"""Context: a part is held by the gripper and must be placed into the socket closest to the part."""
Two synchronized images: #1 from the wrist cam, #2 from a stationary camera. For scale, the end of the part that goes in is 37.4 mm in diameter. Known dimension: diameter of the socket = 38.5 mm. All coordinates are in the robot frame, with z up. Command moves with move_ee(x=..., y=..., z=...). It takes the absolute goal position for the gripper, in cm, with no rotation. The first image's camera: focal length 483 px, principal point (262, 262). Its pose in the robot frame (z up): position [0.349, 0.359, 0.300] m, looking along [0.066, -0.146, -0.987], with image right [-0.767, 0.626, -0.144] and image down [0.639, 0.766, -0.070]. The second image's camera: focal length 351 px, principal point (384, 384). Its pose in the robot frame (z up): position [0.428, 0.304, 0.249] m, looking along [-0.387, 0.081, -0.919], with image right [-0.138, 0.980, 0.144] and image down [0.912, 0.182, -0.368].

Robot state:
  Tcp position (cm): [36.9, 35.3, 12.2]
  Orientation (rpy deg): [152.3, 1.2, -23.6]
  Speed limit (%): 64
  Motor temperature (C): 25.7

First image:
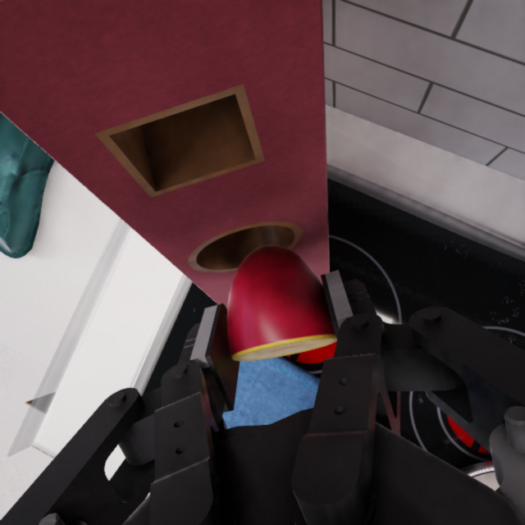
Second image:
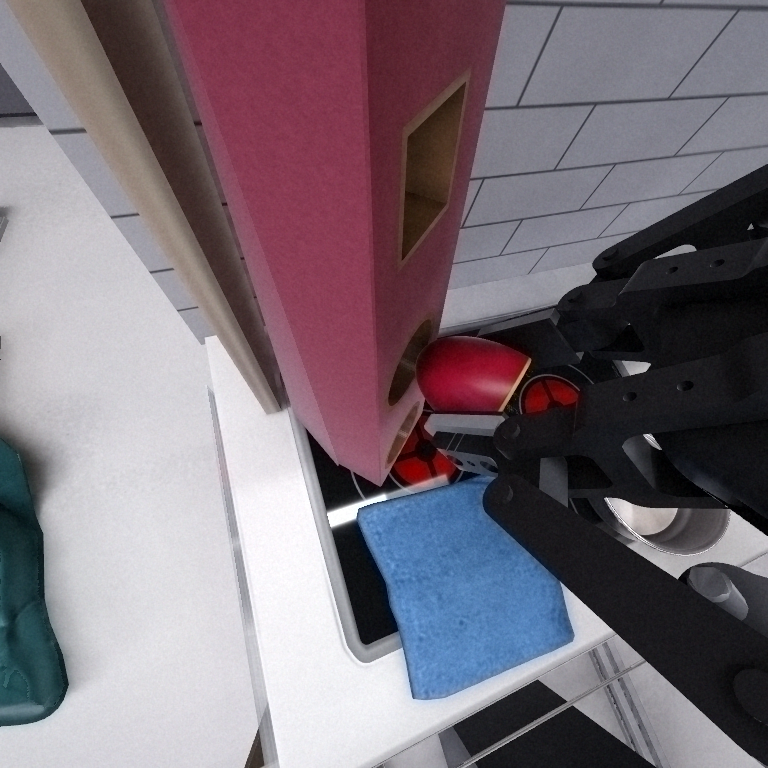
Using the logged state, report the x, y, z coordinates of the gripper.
[36.9, 35.3, 12.2]

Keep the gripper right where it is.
move_ee(x=36.9, y=35.3, z=12.2)
